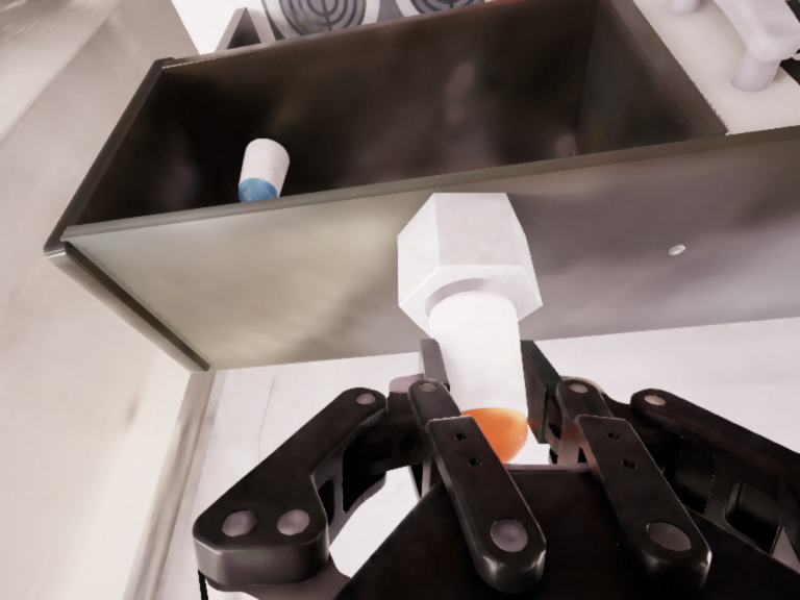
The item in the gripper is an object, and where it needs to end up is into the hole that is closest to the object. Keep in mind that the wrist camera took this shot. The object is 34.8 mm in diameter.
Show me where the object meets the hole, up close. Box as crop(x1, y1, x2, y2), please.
crop(300, 180, 590, 470)
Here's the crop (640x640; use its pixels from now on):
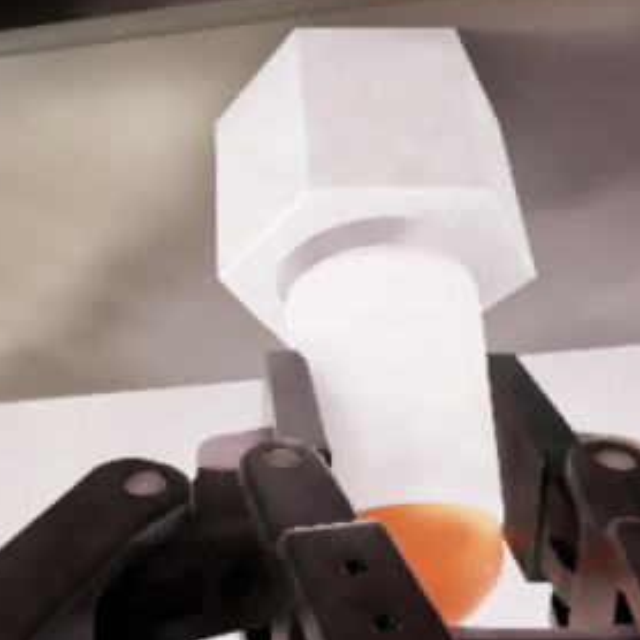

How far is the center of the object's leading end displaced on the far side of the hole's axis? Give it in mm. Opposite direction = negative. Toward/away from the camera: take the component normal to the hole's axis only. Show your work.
Leading end at x=378, y=291, hole at x=377, y=279
Gap along the axis ≈ 7.4 mm
Pushed straight in, it lands at x=374, y=258
Its miss has a component of 20.5 px to the near side
Scale that way ≈ 2.92 px/mm
Offset = 20.5 / 2.92 = 7.0 mm
Final answer: -7.0

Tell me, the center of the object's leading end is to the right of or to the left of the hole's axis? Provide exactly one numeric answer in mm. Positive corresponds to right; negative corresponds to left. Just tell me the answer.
-0.1

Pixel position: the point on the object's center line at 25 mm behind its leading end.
x=394, y=415

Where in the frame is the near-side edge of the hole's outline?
x=369, y=217

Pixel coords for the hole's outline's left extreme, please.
x=277, y=291

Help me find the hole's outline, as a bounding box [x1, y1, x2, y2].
[275, 216, 481, 331]

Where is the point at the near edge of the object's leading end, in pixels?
x=372, y=240

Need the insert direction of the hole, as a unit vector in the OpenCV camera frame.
[-0.01, -0.82, 0.58]
